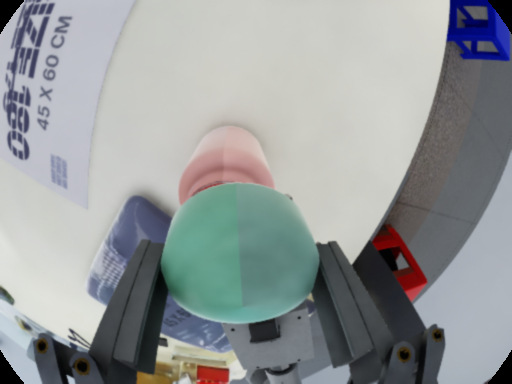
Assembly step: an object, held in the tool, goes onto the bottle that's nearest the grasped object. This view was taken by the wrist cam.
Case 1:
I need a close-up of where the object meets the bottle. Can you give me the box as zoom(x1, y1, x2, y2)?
zoom(120, 120, 330, 330)
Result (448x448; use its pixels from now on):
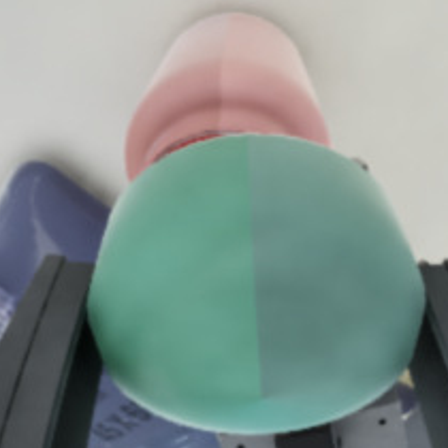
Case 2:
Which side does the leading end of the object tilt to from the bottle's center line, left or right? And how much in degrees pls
0 degrees
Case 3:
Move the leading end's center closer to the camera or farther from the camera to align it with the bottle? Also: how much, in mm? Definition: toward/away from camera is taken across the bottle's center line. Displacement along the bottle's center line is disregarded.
6.7 mm farther
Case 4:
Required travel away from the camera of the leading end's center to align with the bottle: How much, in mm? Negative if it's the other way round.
6.7
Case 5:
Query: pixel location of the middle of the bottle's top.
[224, 202]
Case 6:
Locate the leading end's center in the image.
[253, 255]
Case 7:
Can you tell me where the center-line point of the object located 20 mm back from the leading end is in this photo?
[257, 316]
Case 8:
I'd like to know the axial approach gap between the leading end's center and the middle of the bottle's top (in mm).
32.8
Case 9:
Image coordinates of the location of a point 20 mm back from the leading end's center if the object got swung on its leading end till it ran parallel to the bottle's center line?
[256, 316]
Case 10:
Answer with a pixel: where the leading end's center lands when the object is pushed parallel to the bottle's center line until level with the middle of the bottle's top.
[251, 185]
